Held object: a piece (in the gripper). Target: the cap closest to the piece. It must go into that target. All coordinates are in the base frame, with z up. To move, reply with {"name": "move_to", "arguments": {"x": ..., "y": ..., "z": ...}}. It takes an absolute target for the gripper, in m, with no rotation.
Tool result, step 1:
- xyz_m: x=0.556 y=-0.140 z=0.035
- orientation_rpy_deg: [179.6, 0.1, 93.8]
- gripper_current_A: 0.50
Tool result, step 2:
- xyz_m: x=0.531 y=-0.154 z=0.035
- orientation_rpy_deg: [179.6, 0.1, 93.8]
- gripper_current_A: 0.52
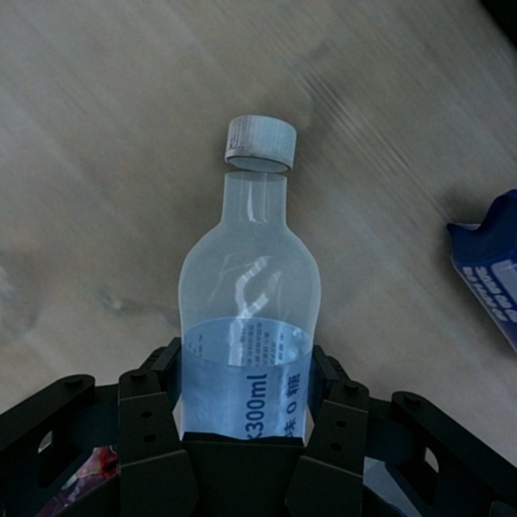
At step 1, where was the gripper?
x=0.556 y=-0.140 z=0.035
